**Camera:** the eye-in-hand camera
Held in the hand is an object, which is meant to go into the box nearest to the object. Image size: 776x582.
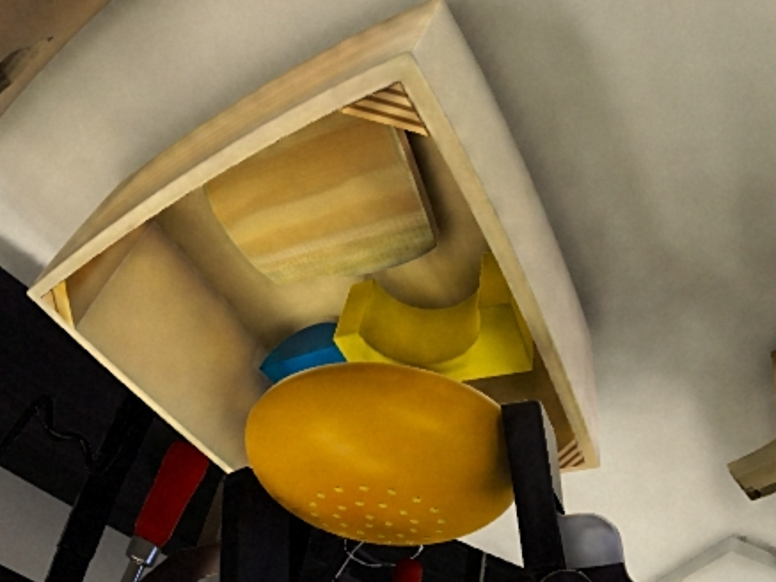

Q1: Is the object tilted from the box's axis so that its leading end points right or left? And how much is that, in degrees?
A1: left, 3°
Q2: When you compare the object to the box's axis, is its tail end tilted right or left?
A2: right
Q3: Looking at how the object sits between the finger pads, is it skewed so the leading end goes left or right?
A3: right
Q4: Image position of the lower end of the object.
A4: (387, 445)
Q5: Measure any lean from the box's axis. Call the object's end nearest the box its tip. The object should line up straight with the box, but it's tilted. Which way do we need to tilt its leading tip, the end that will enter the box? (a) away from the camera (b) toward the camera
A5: a
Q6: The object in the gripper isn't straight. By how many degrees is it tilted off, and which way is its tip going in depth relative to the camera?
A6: 4°, tip toward the camera
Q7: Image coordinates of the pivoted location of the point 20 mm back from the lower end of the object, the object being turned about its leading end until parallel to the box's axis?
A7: (373, 513)
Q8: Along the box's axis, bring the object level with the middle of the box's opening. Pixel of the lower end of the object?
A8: (398, 390)
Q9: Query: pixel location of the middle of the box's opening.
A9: (310, 374)
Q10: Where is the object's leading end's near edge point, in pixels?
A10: (422, 364)
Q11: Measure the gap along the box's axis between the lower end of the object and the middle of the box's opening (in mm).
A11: 19 mm
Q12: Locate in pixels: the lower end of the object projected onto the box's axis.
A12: (293, 427)
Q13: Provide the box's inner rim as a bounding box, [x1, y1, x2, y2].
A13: [39, 79, 586, 507]
